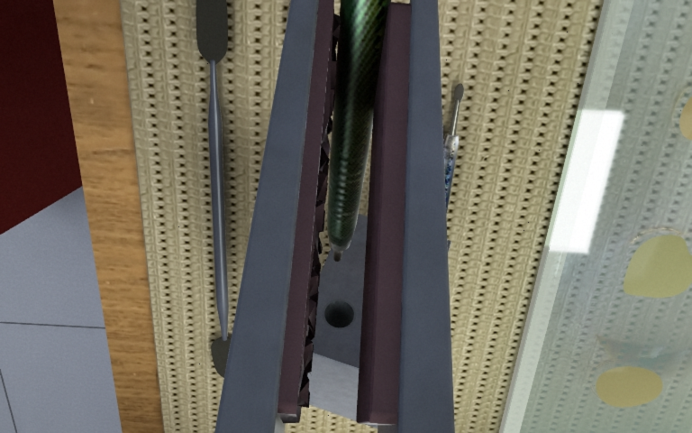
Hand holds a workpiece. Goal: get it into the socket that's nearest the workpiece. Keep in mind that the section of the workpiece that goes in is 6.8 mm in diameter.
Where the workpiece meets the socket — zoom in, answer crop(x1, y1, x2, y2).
crop(220, 170, 450, 400)
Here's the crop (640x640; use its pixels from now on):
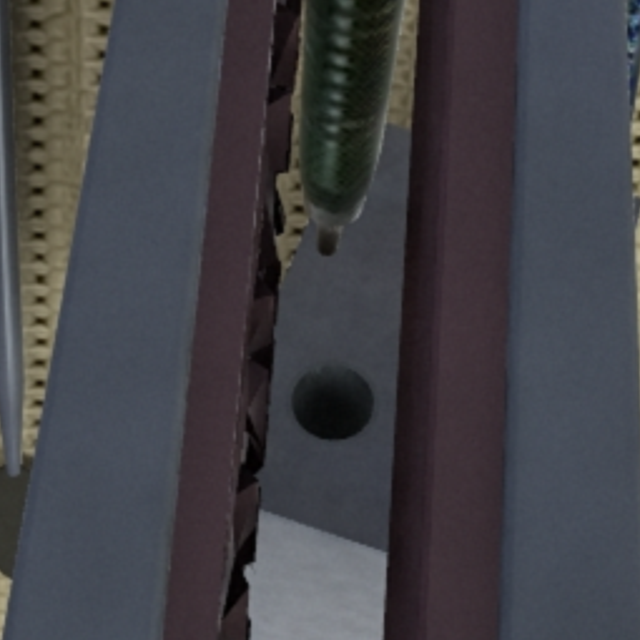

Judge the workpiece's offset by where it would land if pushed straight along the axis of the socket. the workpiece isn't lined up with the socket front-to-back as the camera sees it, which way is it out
forward, toward the camera

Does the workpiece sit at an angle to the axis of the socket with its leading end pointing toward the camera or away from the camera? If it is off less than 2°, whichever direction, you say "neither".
neither
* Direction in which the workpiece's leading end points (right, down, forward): [-0.06, 0.57, 0.82]
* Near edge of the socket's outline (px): [330, 440]
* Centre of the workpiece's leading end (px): [327, 250]
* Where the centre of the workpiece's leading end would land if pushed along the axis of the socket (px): [316, 419]
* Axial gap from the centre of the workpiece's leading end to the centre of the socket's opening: 3.40 cm
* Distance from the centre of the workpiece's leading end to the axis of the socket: 0.26 cm
